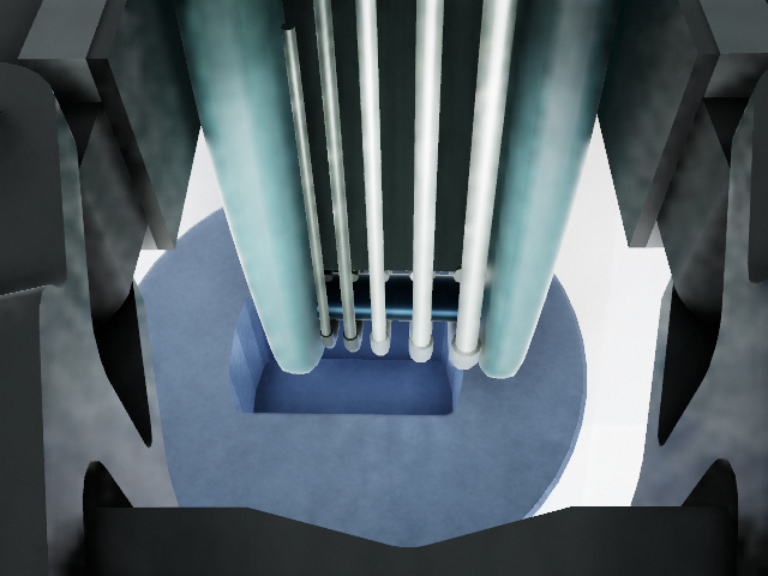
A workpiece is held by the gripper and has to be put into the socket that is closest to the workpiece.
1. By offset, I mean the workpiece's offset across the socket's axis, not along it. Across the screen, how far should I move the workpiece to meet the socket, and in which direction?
8.8 mm to the left

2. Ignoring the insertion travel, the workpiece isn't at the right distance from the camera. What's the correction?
Move it farther from the camera.

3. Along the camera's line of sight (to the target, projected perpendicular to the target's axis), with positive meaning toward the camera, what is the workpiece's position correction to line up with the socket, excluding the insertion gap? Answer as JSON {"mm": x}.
{"mm": -10.6}

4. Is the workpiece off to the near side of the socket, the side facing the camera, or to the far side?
near

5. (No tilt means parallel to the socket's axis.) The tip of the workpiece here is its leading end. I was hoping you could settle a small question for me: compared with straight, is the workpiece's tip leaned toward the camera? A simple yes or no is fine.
Yes

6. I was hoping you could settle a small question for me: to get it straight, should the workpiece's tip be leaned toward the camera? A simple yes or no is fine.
No
